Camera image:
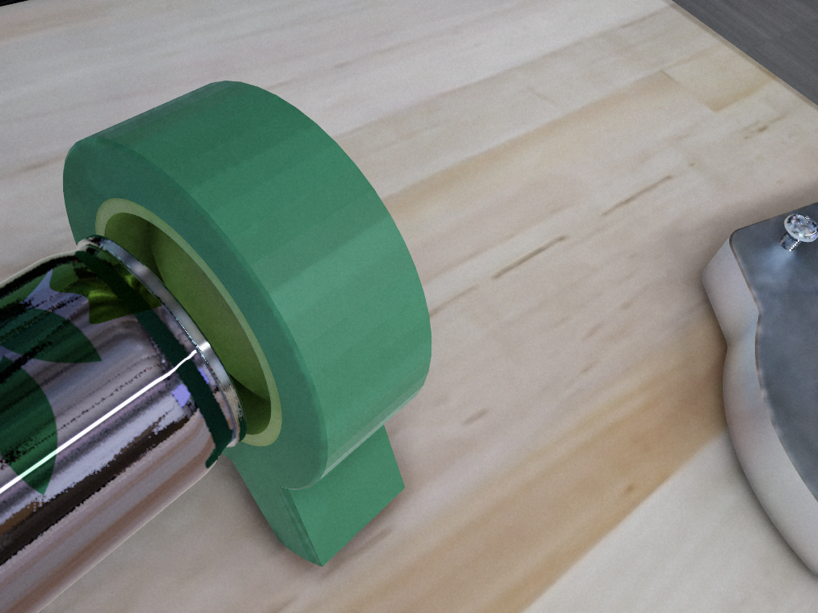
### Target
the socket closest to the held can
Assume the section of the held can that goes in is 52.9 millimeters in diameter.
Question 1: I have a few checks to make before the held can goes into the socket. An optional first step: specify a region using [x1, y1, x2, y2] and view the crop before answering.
[0, 210, 390, 600]
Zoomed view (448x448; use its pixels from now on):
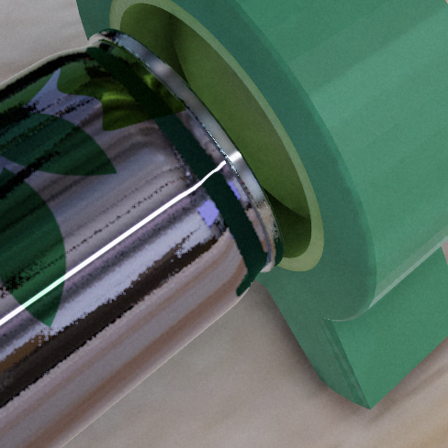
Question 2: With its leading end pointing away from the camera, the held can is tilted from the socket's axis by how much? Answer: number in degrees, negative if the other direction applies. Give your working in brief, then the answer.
Leading end at [190, 151]
30 mm back along its center line: [38, 256]
If it were straight, that would be at [34, 250]
The difference has a component of 1.4 px away from the camera
At about 0.87 px/mm, that's 1.4 / 0.87 = 1.6 mm
Its back end leans asin(1.6 / 30) = 3° that way, so its leading end points toward the camera
Answer: -3
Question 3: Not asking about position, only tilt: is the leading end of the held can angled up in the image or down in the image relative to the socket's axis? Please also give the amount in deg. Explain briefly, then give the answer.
Leading end at [190, 151]
30 mm back along its center line: [38, 256]
If it were straight, that would be at [34, 250]
The difference has a component of 7.3 px down in the image
At about 6.23 px/mm, that's 7.3 / 6.23 = 1.2 mm
Its back end leans asin(1.2 / 30) = 2° that way, so its leading end points up in the image
Answer: Up, 2 degrees
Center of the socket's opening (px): [211, 137]
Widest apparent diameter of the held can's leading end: 291 px
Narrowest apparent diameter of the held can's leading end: 75 px
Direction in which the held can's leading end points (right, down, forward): [0.67, -0.55, 0.50]
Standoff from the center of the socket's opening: 4.8 mm
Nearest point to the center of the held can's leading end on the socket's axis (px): [189, 151]
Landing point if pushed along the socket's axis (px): [212, 137]
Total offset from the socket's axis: 0.2 mm
